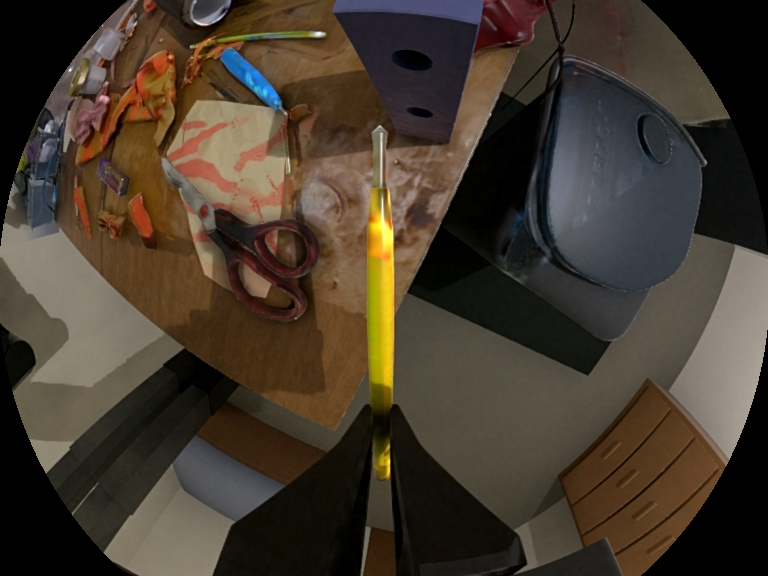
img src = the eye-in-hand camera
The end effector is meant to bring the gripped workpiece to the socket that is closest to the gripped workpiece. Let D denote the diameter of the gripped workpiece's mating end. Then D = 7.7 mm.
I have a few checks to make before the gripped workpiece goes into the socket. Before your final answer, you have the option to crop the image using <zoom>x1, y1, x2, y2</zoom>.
<zoom>280, 0, 510, 230</zoom>
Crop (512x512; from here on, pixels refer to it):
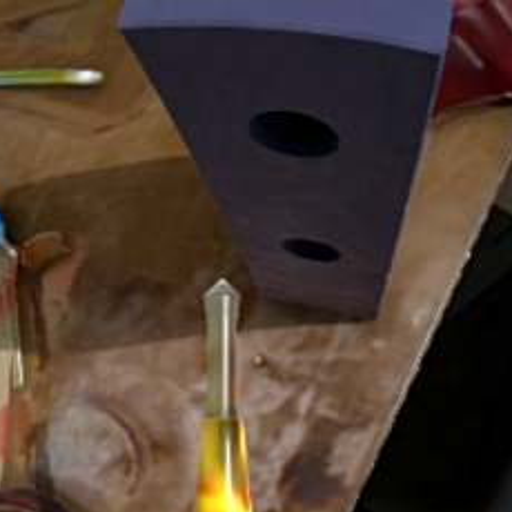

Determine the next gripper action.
Tilt the gripped workpiece's back end 12° left, pivoting on its leading end. Move the gripped workpiece 4.4 mm right. Then push it straight in.

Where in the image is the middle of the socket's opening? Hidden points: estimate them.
(293, 135)

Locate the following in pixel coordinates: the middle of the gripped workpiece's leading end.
(222, 278)

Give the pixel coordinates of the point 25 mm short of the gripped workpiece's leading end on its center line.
(222, 470)

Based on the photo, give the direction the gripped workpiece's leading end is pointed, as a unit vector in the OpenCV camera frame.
[0.00, -0.94, -0.34]

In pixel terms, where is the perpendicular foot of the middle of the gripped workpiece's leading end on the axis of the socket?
(257, 284)

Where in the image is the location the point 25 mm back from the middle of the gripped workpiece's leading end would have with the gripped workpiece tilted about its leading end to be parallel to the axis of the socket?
(180, 466)

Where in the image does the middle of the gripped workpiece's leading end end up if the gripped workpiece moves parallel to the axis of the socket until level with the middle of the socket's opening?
(259, 130)
